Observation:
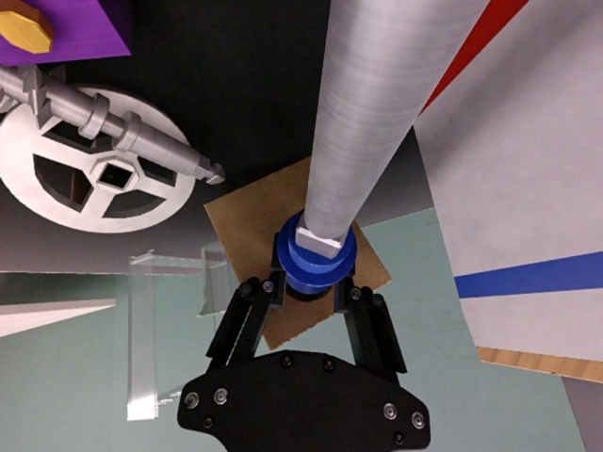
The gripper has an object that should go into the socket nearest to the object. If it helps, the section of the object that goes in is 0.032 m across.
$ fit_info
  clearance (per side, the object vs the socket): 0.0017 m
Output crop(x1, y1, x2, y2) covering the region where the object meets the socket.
crop(190, 160, 370, 340)
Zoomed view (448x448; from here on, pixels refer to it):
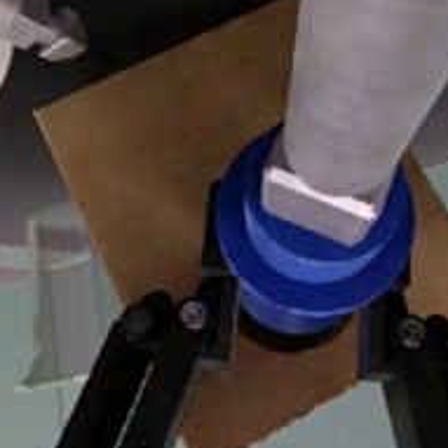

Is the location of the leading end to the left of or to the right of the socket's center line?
right

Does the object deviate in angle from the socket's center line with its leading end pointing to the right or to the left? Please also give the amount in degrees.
left, 1°

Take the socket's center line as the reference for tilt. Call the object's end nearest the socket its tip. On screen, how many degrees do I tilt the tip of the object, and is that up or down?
3°, up

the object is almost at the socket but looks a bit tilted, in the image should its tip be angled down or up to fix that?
its tip should be angled up.

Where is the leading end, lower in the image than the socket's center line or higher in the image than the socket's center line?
higher

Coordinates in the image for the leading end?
(297, 264)

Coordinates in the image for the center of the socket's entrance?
(291, 279)

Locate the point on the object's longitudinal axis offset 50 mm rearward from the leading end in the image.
(318, 203)

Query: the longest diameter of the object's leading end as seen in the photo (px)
135 px

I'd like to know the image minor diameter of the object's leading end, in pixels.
131 px

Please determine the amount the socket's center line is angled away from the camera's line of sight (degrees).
7°

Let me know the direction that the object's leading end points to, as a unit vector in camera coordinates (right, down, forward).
[-0.04, 0.35, 0.93]

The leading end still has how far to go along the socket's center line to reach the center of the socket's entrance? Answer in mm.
Can't tell exactly when looking along the axis: roughly 5 to 21 mm. A look from the side would settle it.

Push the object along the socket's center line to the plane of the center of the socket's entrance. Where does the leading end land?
(295, 269)

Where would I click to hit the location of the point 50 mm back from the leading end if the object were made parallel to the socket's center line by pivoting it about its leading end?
(314, 221)
